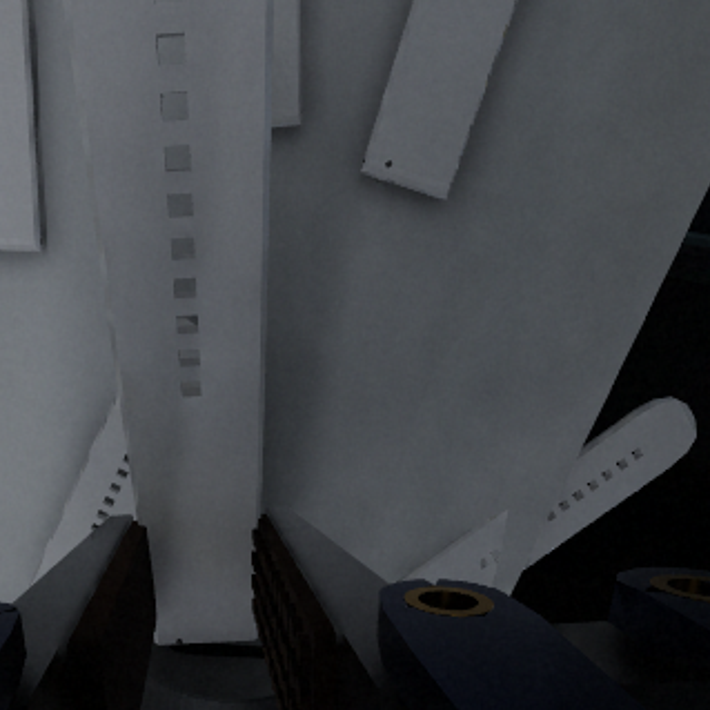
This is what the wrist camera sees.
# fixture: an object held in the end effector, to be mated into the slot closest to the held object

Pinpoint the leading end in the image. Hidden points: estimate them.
(206, 639)

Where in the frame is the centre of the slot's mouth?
(221, 650)

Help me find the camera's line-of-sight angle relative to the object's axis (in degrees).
42

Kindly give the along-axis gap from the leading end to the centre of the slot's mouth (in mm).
2.8

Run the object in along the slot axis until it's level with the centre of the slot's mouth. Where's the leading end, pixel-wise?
(204, 650)

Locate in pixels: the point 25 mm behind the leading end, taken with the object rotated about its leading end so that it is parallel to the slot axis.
(217, 526)

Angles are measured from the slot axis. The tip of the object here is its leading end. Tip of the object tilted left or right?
Right

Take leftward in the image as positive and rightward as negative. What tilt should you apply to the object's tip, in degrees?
6°

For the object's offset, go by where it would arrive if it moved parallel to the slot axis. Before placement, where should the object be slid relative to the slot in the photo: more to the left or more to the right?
It should be slid more to the right.

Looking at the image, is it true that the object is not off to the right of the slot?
Yes

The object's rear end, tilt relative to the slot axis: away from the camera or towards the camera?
towards

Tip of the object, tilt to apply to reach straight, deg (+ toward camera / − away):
20°

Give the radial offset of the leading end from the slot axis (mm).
3.8
